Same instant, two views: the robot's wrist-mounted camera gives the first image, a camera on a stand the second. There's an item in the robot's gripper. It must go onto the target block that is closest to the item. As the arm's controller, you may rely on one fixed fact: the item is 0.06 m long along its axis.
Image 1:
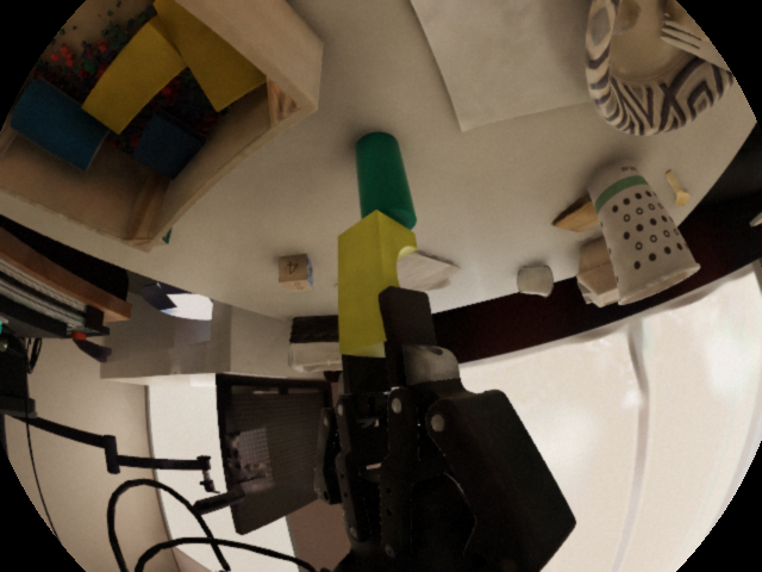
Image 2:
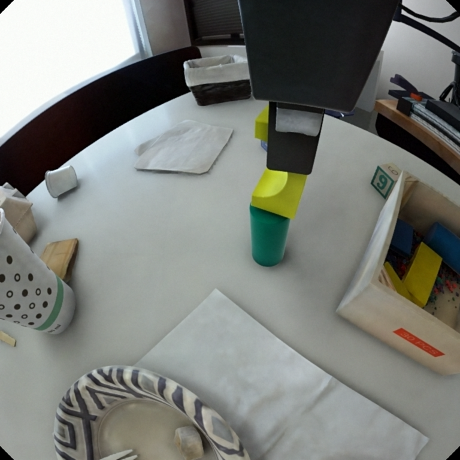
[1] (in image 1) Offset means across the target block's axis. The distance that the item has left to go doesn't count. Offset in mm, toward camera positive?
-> -1.9 mm
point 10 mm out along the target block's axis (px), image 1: (392, 241)
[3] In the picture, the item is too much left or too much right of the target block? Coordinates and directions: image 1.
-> Too much left
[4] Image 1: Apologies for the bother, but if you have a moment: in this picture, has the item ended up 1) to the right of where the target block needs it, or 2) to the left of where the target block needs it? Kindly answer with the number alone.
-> 2
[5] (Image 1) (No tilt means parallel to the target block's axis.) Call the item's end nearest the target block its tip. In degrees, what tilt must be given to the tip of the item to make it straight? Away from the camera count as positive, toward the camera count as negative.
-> -4.2°
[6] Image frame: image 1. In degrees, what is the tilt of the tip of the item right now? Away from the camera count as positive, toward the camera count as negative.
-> +4.2°
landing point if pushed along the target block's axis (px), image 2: (278, 200)
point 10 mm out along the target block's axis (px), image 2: (271, 196)
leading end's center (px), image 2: (278, 197)
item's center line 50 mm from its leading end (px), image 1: (384, 328)
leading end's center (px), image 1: (376, 234)
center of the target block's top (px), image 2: (270, 206)
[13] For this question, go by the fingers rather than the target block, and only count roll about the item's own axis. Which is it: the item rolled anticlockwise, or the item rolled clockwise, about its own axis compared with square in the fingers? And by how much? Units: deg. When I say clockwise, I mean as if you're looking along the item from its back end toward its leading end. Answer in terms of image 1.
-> clockwise, 12.2 degrees
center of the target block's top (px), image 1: (389, 224)
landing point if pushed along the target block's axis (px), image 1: (375, 228)
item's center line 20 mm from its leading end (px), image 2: (282, 175)
